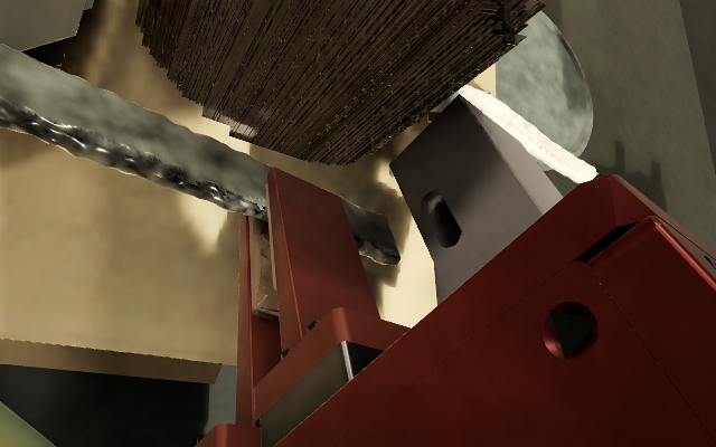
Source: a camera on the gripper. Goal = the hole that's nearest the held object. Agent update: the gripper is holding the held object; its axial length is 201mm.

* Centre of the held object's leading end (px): (391, 242)
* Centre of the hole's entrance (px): (439, 218)
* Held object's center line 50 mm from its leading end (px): (263, 190)
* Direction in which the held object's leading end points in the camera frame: [0.78, 0.33, 0.53]
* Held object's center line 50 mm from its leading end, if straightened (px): (270, 193)
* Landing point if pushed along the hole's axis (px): (397, 244)
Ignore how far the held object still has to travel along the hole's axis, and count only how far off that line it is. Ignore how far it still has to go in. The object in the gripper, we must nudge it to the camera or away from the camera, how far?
To the camera, 13.1 mm.
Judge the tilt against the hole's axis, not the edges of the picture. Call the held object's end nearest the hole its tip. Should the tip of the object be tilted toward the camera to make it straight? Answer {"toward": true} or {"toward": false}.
{"toward": false}
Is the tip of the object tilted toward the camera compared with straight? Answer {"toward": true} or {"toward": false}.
{"toward": true}
